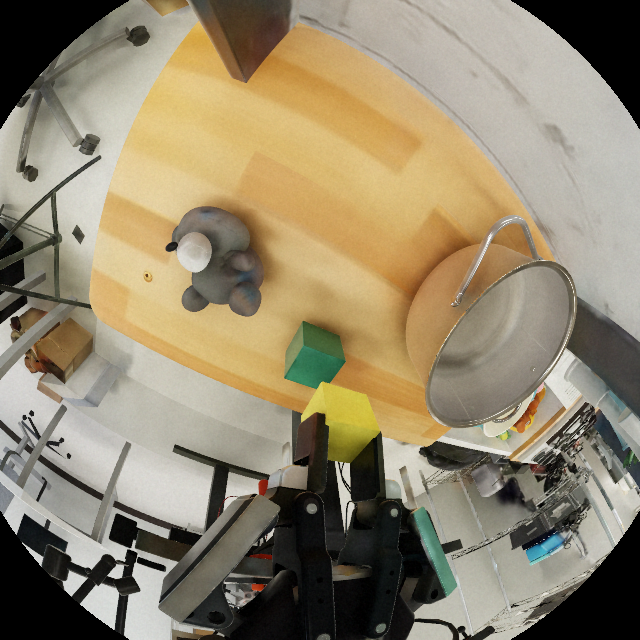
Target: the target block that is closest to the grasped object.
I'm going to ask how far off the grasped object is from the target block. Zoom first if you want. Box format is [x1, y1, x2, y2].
[240, 290, 420, 470]
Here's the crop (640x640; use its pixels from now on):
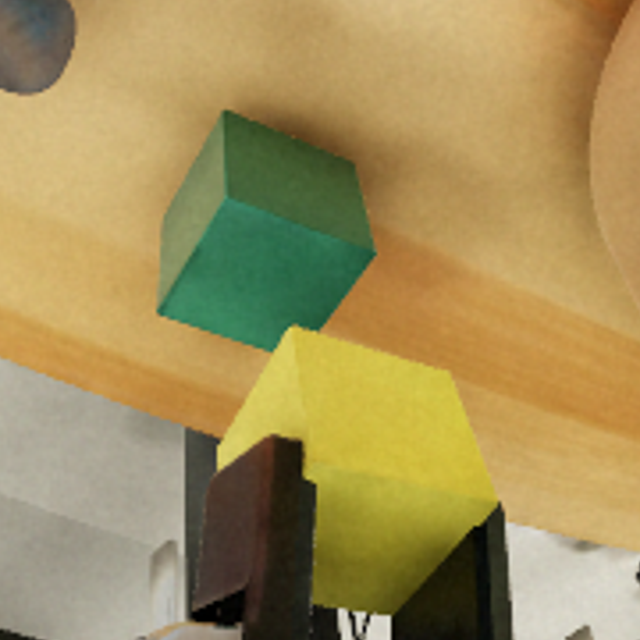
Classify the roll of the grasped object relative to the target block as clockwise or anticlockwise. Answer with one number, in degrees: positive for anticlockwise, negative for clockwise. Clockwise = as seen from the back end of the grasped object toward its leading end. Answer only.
2
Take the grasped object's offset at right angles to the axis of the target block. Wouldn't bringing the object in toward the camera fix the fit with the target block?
Yes
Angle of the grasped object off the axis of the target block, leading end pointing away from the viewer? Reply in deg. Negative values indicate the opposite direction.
6
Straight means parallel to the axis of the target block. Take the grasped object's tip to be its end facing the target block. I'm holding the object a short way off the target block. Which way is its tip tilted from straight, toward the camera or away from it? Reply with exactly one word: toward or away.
away
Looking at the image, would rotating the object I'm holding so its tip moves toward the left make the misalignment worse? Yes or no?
Yes
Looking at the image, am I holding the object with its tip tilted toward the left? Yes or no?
Yes
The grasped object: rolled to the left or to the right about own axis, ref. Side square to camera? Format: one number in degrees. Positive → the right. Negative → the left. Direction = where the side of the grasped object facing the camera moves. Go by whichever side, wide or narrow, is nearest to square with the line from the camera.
36
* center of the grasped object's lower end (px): (331, 412)
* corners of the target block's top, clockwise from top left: (226, 195), (380, 254), (298, 363), (153, 316)
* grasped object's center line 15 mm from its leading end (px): (346, 478)
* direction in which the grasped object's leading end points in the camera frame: [-0.10, -0.40, 0.91]
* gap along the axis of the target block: 22.9 mm
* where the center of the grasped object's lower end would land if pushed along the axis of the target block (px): (317, 317)
